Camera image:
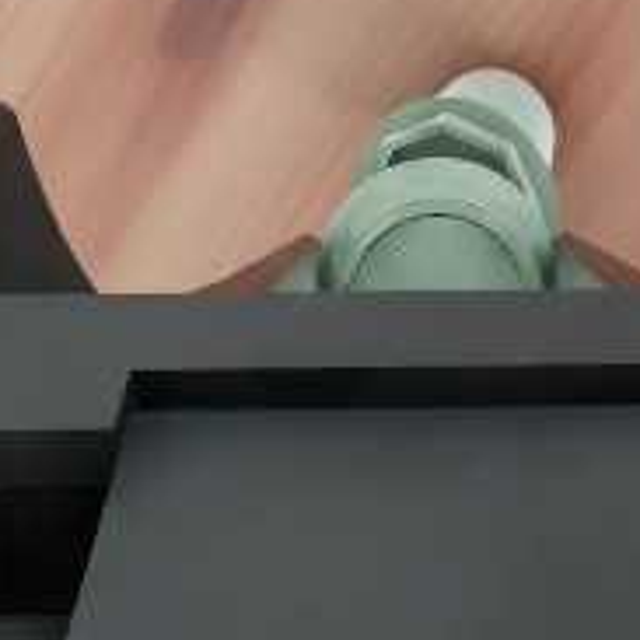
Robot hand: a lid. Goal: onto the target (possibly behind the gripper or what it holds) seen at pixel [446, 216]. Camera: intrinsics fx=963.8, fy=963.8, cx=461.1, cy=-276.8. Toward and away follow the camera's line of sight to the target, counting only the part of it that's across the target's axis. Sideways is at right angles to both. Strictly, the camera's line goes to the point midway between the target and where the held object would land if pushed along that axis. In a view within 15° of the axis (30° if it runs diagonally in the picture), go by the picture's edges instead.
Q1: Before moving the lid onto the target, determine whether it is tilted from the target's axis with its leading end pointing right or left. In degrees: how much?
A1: 13° left
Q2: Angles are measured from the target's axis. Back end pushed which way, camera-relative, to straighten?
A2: Away from the camera.
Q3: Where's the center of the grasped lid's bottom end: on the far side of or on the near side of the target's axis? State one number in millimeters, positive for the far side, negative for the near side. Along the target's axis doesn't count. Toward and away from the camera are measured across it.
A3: 1.5
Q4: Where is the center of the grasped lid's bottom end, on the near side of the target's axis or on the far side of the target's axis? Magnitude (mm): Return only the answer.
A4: 1.5 mm to the far side
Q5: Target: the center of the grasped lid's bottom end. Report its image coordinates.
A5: [436, 281]
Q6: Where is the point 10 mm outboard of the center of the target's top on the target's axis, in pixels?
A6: [429, 246]
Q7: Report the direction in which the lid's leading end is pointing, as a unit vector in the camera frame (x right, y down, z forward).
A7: [-0.03, 0.05, 1.00]
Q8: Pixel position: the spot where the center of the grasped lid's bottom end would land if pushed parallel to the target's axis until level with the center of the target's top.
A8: [459, 236]
